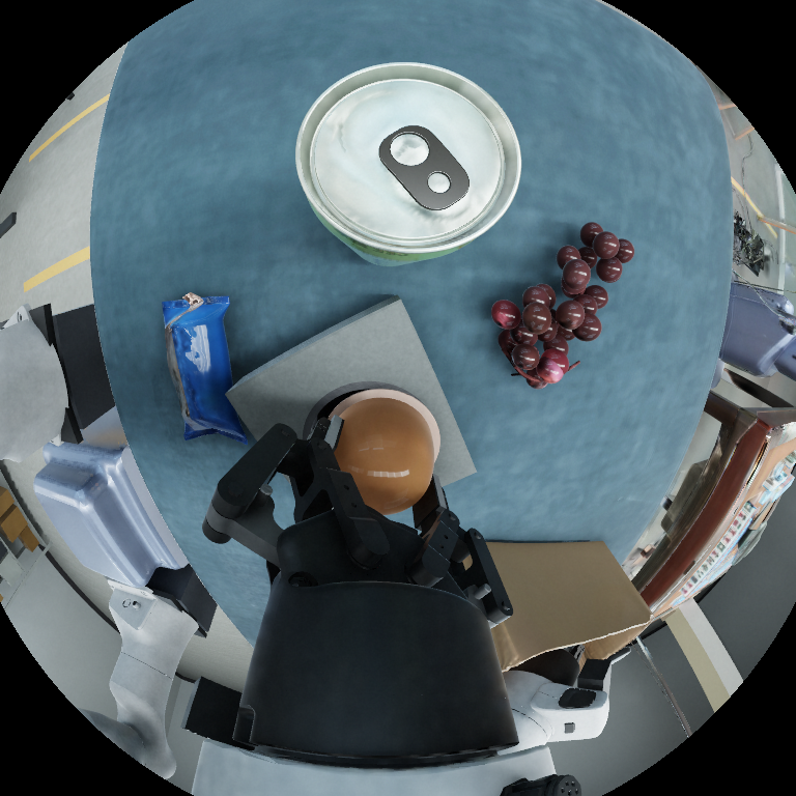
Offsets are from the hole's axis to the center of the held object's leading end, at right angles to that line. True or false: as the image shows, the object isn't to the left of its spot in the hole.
True

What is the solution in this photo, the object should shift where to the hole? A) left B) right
A

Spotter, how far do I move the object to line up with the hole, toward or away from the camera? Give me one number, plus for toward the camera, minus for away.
-3.6 mm

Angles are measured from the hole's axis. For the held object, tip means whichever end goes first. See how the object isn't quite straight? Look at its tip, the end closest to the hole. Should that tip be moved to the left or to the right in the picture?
Left

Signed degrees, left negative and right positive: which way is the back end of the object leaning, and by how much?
-2°

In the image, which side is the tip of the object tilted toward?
Right

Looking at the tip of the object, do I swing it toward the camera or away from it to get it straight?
Toward

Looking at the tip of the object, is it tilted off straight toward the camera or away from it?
Away
